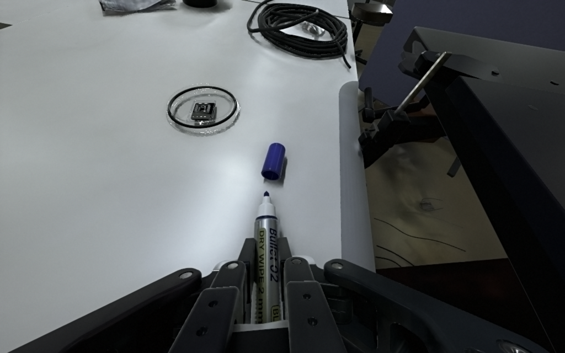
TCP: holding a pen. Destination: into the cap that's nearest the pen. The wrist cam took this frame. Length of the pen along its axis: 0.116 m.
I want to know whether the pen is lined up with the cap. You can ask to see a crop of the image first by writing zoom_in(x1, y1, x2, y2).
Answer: zoom_in(210, 130, 310, 230)
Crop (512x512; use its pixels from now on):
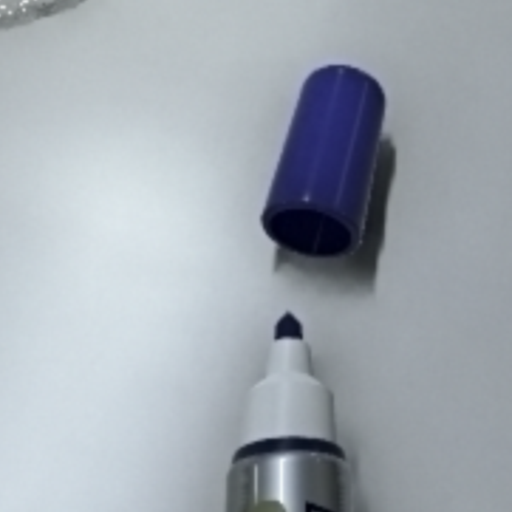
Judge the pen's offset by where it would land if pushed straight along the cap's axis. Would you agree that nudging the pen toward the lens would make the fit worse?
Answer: Yes
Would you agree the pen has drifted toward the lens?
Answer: Yes
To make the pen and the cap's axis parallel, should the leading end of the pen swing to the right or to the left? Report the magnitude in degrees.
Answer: 13 degrees right
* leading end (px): (288, 309)
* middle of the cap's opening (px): (310, 232)
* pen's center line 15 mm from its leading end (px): (288, 392)
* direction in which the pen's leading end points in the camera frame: [-0.06, -0.85, 0.53]
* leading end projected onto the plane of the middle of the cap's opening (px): (310, 221)
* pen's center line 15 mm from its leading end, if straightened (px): (267, 391)
